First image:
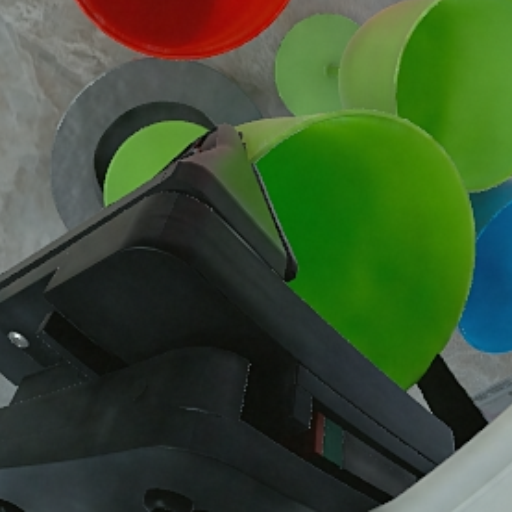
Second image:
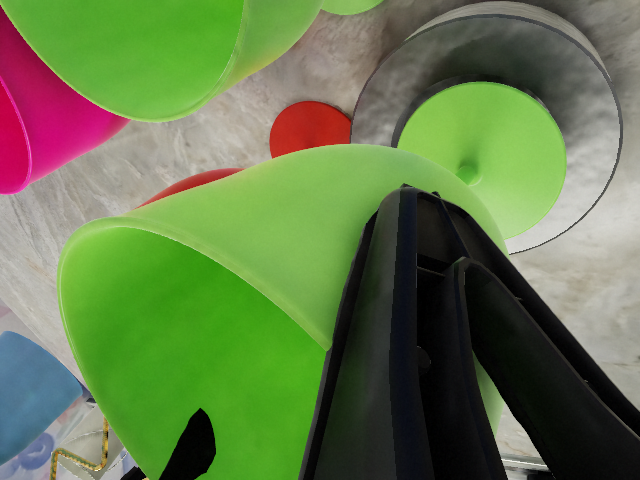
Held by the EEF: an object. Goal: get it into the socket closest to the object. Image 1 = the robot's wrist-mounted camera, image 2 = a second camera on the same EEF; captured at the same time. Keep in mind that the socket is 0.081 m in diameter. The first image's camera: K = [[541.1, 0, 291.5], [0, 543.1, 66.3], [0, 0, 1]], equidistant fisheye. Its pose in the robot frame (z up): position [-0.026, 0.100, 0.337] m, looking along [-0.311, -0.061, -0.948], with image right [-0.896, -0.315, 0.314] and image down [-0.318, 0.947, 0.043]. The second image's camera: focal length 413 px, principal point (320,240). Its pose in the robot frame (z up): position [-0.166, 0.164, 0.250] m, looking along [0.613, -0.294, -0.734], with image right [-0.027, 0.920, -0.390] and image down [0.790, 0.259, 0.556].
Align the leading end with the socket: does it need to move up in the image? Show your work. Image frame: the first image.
Leading end at (175,193), socket at (164,173)
Gap along the axis ≈ 22.4 mm
Pushed straight in, it lands at (170,182)
Its miss has a component of 9.0 px down in the image
Scale that way ≈ 1.74 px/mm
Offset = 9.0 / 1.74 = 5.2 mm
Final answer: yes

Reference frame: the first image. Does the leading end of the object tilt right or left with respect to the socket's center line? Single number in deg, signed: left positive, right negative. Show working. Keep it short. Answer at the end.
Leading end at (175,193)
50 mm back along its center line: (205,208)
If it were straight, that would be at (188,224)
The difference has a component of 18.4 px right
At about 2.29 px/mm, that's 18.4 / 2.29 = 8.0 mm
Its tail end leans asin(8.0 / 50) = 9° that way, so its leading end points left
Final answer: +9

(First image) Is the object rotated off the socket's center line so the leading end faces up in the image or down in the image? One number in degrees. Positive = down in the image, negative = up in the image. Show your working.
Leading end at (175,193)
50 mm back along its center line: (205,208)
If it were straight, that would be at (188,224)
The difference has a component of 13.8 px up in the image
At about 2.19 px/mm, that's 13.8 / 2.19 = 6.3 mm
Its tail end leans asin(6.3 / 50) = 7° that way, so its leading end points down in the image
Final answer: +7
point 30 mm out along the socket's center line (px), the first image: (169,187)
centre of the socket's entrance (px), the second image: (468,156)
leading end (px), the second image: (472,167)
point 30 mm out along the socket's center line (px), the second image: (459,183)
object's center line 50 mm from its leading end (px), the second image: (437,205)
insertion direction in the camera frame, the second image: [0.39, -0.56, 0.73]
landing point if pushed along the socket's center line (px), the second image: (478,148)
